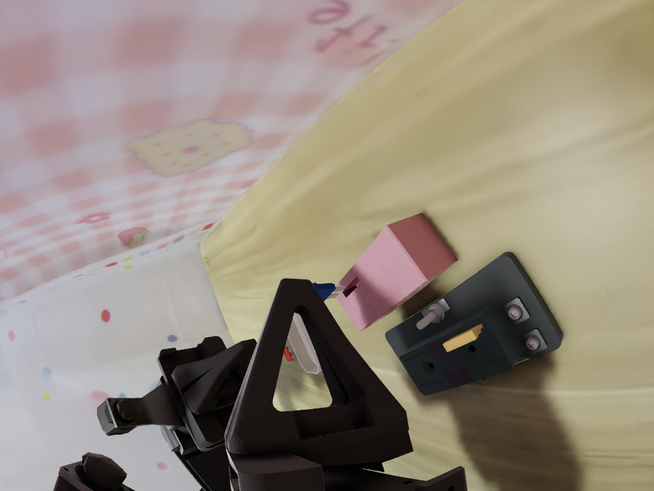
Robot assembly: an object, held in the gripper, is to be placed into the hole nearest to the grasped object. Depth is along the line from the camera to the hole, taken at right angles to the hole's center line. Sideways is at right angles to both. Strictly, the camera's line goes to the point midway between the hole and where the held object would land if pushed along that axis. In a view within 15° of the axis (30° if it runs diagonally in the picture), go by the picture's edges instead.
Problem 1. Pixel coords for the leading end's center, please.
[340, 292]

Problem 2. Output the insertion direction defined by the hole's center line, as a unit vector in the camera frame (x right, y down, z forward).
[0.78, -0.27, 0.57]

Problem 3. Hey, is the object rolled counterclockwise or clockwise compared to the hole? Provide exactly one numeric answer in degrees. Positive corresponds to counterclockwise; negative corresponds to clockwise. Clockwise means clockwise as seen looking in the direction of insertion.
-0.9

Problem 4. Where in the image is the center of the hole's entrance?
[351, 287]

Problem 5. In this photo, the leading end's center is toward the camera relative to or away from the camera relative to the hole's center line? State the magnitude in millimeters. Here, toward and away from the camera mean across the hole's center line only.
toward, 0.5 mm

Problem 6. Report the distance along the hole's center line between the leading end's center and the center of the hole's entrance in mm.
8.1 mm

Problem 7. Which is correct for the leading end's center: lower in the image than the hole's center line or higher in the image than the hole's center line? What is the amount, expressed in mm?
higher, 0.3 mm

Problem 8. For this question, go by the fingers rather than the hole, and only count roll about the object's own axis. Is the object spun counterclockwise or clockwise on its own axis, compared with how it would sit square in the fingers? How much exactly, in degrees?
counterclockwise, 1.4 deg

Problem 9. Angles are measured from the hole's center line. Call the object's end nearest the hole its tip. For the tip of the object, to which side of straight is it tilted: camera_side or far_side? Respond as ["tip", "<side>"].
["tip", "camera_side"]

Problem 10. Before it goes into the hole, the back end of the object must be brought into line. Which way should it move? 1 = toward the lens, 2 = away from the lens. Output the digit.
1

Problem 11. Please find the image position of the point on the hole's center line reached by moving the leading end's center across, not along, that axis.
[339, 293]

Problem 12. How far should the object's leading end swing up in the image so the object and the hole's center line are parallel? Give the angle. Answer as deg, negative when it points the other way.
18.1

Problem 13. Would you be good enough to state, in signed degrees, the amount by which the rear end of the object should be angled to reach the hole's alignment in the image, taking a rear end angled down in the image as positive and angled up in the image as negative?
+18.1°

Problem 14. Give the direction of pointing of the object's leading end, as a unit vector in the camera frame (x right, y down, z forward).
[0.90, 0.00, 0.44]

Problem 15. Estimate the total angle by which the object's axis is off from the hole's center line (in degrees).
18.5 deg
